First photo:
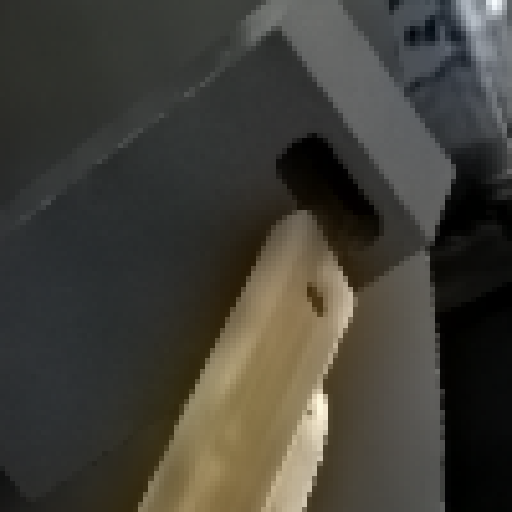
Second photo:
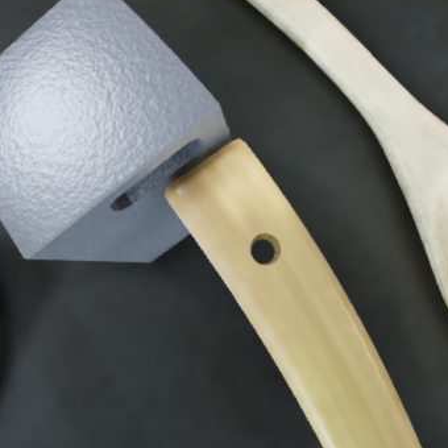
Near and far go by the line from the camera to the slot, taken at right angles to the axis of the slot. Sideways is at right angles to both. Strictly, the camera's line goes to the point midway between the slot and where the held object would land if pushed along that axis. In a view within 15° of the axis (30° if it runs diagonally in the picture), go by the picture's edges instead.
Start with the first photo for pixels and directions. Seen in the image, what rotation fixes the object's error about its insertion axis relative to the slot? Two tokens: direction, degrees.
anticlockwise 9
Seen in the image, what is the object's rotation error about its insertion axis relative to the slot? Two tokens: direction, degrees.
clockwise 9
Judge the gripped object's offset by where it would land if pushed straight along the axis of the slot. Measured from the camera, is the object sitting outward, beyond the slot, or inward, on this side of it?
Outward
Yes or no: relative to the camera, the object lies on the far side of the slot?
Yes
